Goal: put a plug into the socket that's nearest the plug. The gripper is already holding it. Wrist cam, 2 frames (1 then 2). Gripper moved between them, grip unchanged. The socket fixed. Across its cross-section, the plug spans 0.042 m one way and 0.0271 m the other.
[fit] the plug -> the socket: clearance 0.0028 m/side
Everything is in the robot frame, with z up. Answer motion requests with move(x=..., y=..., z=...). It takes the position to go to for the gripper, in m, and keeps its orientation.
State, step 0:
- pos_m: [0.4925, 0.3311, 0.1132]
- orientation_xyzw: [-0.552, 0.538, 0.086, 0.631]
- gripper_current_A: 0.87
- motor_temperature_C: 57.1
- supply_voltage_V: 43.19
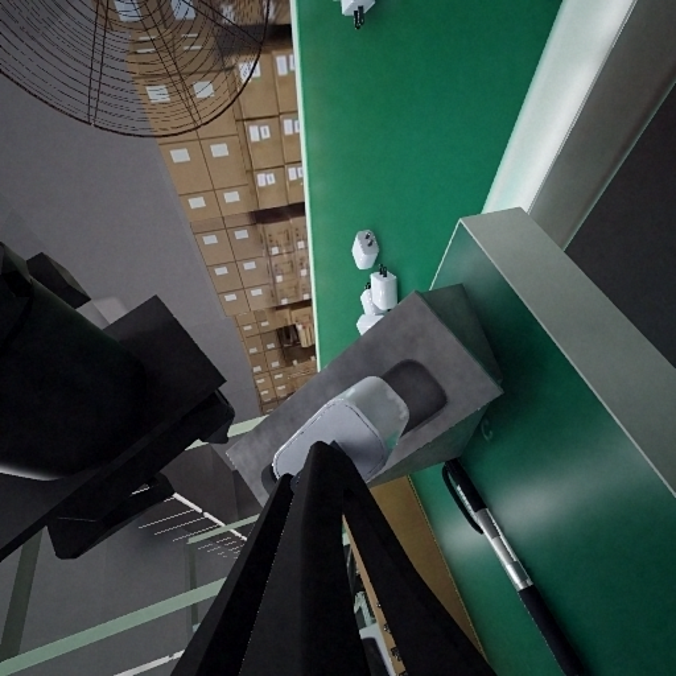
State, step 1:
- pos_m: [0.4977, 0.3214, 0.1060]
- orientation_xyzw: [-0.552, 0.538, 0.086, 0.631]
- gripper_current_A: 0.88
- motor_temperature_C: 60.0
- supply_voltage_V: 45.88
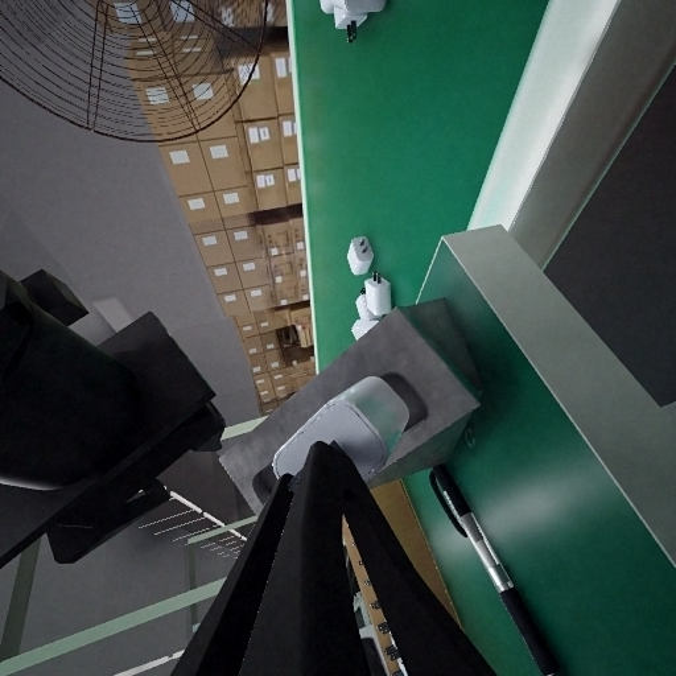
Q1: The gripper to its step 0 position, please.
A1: move(x=0.4925, y=0.3311, z=0.1132)
